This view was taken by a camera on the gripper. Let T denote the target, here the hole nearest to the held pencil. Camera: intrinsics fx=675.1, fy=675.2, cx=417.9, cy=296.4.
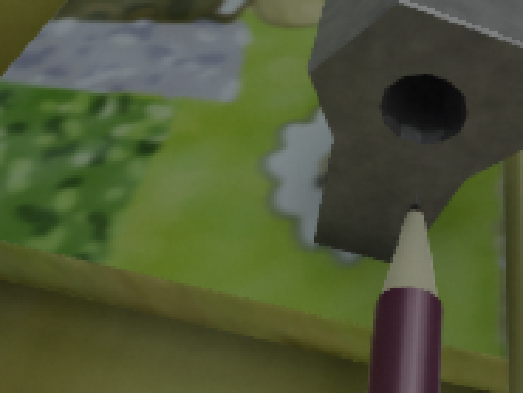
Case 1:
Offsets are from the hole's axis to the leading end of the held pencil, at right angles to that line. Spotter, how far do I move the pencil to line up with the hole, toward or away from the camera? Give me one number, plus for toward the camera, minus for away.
+3.7 mm
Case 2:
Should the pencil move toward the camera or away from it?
toward
